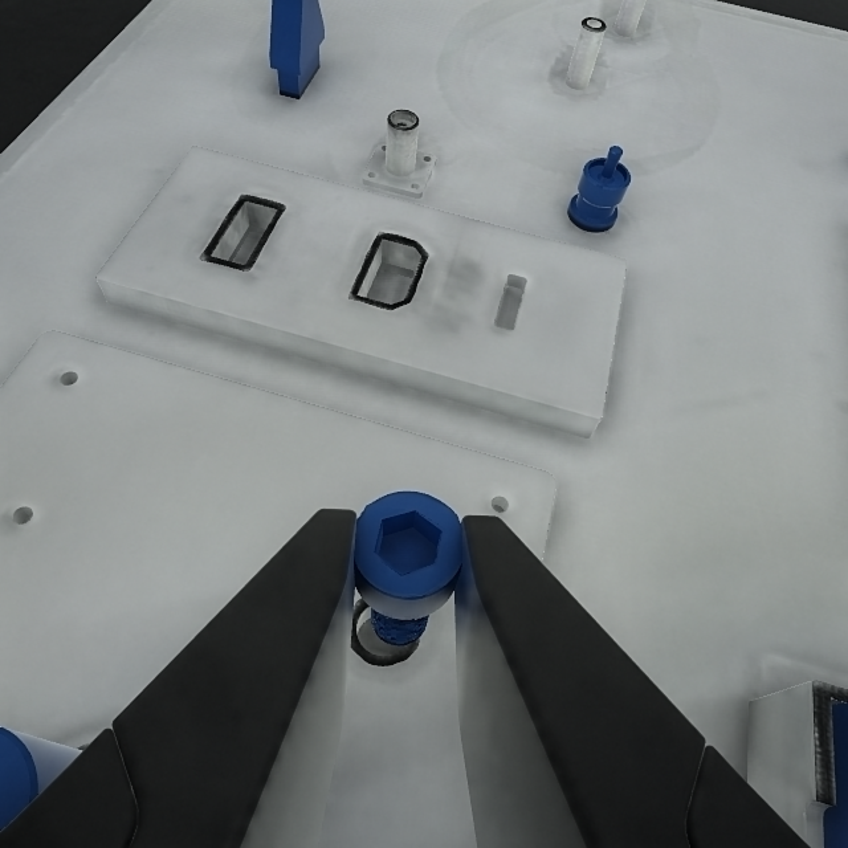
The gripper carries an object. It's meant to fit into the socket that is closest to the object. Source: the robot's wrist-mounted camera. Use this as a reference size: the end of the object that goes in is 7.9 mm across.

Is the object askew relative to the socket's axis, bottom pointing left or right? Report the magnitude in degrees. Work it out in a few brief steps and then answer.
Bottom at (399,618)
20 mm back along its center line: (405,567)
If it were straight, that would be at (409,571)
The difference has a component of 3.8 px left
At about 8.62 px/mm, that's 3.8 / 8.62 = 0.4 mm
Its top leans asin(0.4 / 20) = 1° that way, so its bottom points right
Answer: right, 1 degree

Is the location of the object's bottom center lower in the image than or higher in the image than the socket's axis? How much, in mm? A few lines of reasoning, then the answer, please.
Bottom at (399,618), socket at (383,628)
Gap along the axis ≈ 22.0 mm
Pushed straight in, it lands at (392,653)
Its miss has a component of 24.7 px down in the image
Scale that way ≈ 6.0 px/mm
Offset = 24.7 / 6.0 = 4.1 mm
Answer: lower, 4.1 mm

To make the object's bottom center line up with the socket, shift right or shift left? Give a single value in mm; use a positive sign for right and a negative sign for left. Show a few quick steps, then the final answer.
Bottom at (399,618), socket at (383,628)
Gap along the axis ≈ 22.0 mm
Pushed straight in, it lands at (392,653)
Its miss has a component of 9.2 px right
Scale that way ≈ 5.87 px/mm
Offset = 9.2 / 5.87 = 1.6 mm
Answer: -1.6

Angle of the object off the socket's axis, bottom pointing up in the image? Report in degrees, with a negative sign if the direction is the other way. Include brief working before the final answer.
Bottom at (399,618)
20 mm back along its center line: (405,567)
If it were straight, that would be at (409,571)
The difference has a component of 3.8 px up in the image
At about 8.36 px/mm, that's 3.8 / 8.36 = 0.5 mm
Its top leans asin(0.5 / 20) = 1° that way, so its bottom points down in the image
Answer: -1
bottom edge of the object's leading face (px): (398,647)
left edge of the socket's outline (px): (356,627)
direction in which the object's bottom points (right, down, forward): [-0.07, 0.54, 0.84]
